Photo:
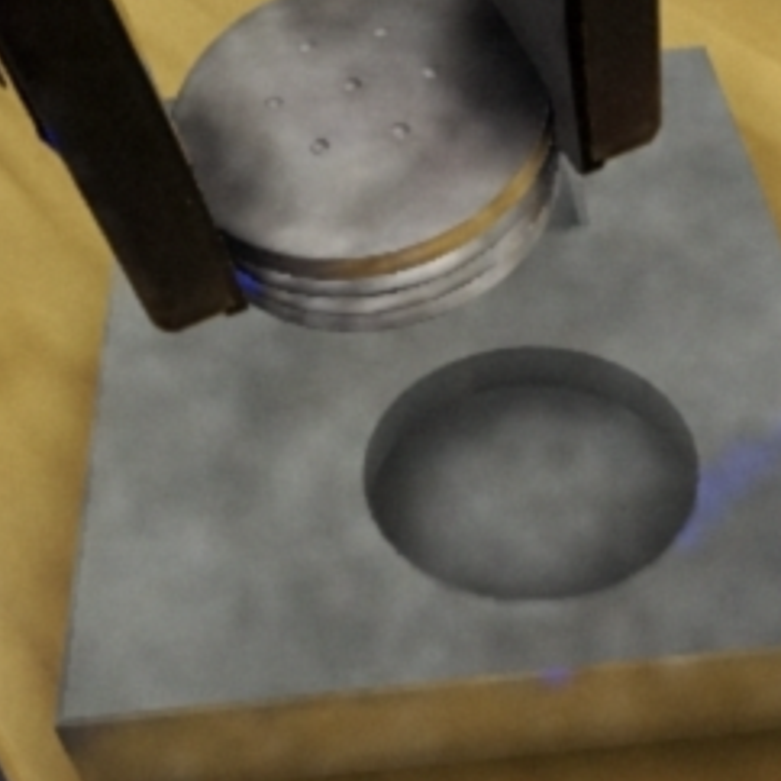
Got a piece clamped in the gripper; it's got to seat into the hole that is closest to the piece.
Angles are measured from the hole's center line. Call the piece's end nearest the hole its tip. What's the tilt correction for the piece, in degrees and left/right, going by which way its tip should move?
5° left
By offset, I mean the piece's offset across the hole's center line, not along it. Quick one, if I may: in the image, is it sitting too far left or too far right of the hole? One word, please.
left
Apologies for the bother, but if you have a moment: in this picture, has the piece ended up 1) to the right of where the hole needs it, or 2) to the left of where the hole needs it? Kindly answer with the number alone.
2
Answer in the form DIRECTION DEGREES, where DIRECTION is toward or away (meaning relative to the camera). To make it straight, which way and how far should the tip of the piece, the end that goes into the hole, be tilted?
toward 12
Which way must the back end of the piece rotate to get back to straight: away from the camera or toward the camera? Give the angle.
Away from the camera, 12°
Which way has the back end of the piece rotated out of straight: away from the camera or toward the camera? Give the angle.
Toward the camera, 12°
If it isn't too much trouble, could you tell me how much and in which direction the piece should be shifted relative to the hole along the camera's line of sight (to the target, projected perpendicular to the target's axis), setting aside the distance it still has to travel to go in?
5.2 mm away from the camera
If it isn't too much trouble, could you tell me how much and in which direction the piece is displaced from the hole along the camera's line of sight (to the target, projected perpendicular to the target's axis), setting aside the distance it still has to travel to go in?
5.2 mm toward the camera
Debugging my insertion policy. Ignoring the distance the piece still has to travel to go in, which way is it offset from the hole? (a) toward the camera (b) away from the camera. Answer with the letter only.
a
